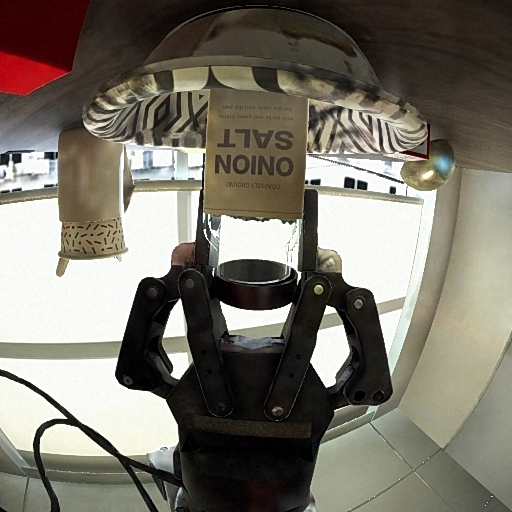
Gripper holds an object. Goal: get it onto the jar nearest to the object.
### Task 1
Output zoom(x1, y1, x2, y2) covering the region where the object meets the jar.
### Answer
zoom(180, 230, 330, 380)
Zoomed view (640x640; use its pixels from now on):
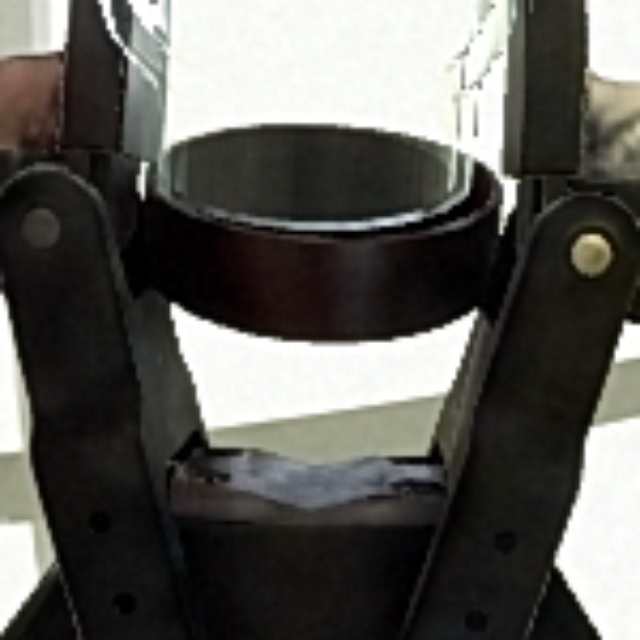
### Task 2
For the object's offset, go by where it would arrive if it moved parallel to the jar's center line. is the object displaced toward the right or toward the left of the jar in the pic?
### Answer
toward the right
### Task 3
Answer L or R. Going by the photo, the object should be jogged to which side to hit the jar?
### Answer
L
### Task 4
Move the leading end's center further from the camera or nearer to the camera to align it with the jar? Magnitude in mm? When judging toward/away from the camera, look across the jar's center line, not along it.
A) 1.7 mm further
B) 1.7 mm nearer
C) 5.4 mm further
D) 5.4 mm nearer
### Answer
D
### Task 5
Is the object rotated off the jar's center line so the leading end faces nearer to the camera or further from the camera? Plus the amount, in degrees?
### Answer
0 degrees
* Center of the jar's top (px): [307, 168]
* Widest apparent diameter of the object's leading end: 359 px
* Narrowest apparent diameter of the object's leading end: 119 px
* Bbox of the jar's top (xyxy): [142, 121, 471, 229]
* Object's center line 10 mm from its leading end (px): [320, 249]
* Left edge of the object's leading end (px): [146, 164]
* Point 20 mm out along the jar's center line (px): [299, 321]
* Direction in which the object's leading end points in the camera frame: [0.05, -0.96, -0.27]
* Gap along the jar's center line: 2.4 mm
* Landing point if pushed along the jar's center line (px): [325, 155]
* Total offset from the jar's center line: 5.8 mm
